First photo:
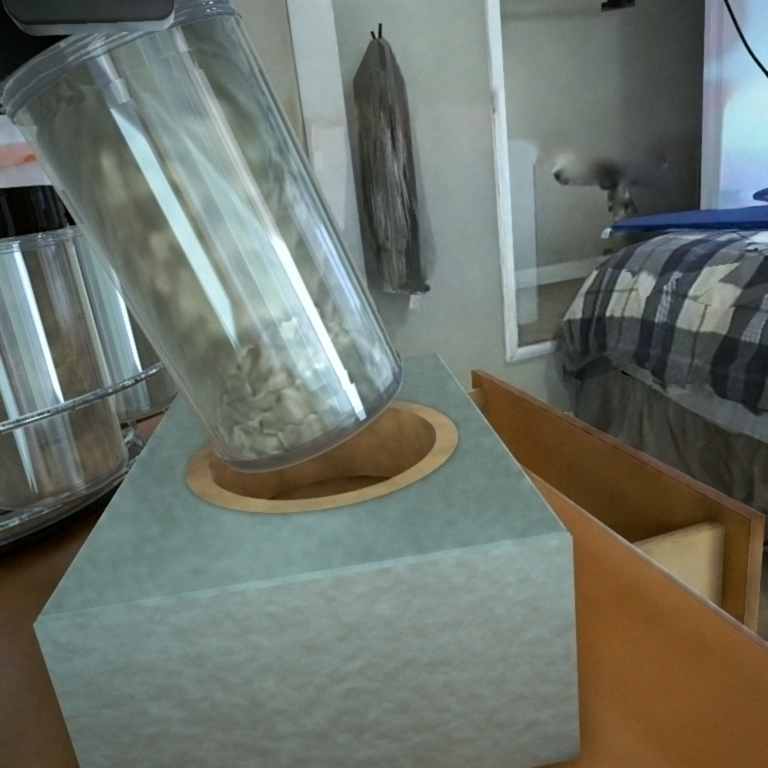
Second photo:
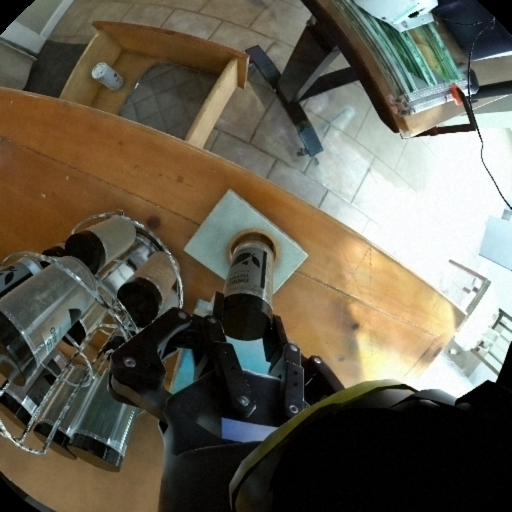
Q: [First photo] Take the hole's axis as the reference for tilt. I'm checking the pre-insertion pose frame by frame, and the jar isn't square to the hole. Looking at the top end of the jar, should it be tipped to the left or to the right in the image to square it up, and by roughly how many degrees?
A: To the right, about 18°
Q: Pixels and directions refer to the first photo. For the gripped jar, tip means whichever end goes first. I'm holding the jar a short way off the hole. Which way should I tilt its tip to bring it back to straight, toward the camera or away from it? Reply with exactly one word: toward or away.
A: toward
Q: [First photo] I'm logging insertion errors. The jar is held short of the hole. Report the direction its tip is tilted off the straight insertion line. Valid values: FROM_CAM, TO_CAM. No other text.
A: FROM_CAM
